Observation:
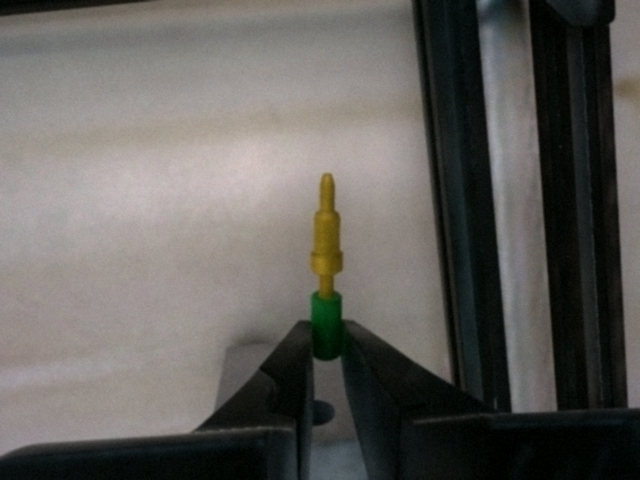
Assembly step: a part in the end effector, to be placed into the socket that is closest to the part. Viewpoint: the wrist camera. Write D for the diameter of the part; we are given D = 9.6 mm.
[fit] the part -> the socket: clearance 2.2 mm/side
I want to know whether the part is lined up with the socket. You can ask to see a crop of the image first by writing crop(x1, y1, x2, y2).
crop(230, 230, 460, 460)
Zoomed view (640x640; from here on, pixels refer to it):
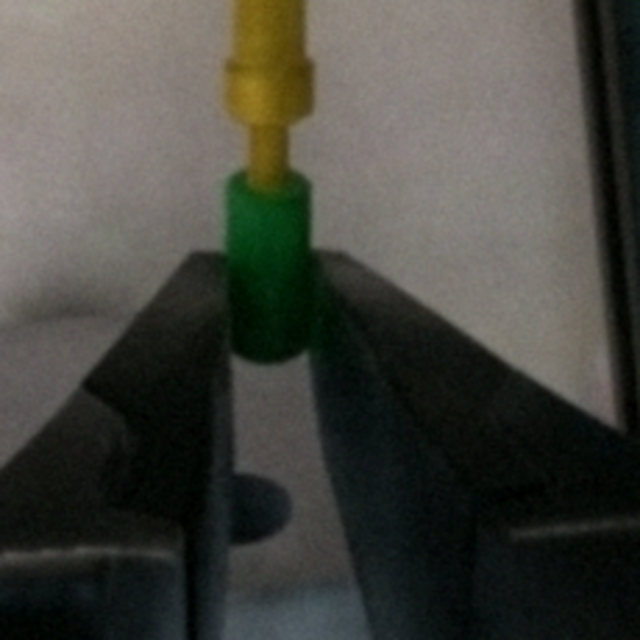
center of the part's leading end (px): [266, 341]
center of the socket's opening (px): [232, 506]
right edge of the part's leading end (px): [309, 341]
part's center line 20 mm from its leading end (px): [268, 181]
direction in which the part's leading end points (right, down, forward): [0.00, 0.96, 0.29]
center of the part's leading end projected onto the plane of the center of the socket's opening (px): [268, 489]
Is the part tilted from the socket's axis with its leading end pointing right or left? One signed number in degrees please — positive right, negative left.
-1
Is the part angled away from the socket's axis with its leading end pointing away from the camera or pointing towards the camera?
away
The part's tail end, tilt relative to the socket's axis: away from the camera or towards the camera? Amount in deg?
12° towards
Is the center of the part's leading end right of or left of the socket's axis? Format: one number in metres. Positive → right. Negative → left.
0.004
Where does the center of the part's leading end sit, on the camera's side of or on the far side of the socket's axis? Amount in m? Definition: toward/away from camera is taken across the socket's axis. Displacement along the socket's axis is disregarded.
0.003 m to the far side
